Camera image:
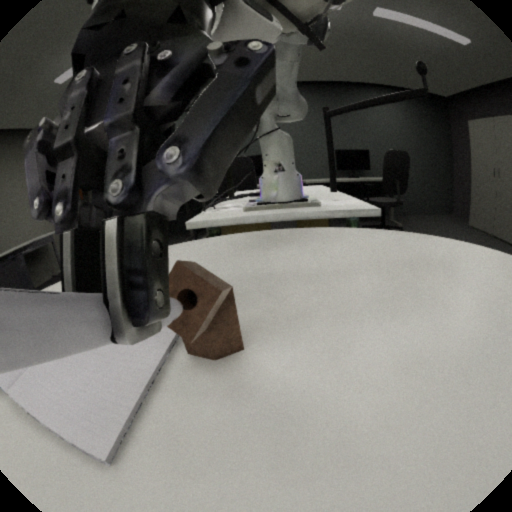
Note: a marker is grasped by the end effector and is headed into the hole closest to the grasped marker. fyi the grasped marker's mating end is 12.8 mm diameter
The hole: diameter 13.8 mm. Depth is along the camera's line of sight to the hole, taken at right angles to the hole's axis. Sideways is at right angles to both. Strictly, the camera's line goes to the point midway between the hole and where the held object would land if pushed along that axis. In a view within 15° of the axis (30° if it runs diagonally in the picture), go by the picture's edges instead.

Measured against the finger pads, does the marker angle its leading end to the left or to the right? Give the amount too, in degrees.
0 deg

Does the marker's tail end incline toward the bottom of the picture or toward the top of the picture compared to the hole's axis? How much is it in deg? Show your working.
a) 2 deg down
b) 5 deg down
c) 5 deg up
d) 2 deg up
Leading end at [182, 306]
50 mm back along its center line: [133, 314]
If it were straight, that would be at [136, 325]
The difference has a component of 11.4 px toward the top of the picture
At about 2.57 px/mm, that's 11.4 / 2.57 = 4.4 mm
Its tail end leans asin(4.4 / 50) = 5° that way, so its leading end points toward the bottom of the picture
=> c
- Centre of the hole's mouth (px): [187, 299]
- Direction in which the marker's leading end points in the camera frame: [0.09, 0.14, 0.99]
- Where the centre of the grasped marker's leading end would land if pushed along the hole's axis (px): [188, 304]
